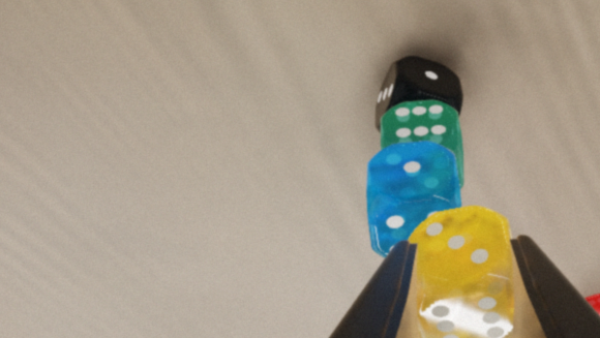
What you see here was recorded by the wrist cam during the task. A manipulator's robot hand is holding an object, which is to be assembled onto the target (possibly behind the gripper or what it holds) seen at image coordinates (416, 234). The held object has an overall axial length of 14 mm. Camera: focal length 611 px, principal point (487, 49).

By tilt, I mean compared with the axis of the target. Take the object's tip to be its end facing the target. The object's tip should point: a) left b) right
a
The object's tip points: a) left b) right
b
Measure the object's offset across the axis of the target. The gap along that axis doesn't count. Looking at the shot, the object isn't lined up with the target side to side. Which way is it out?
Right
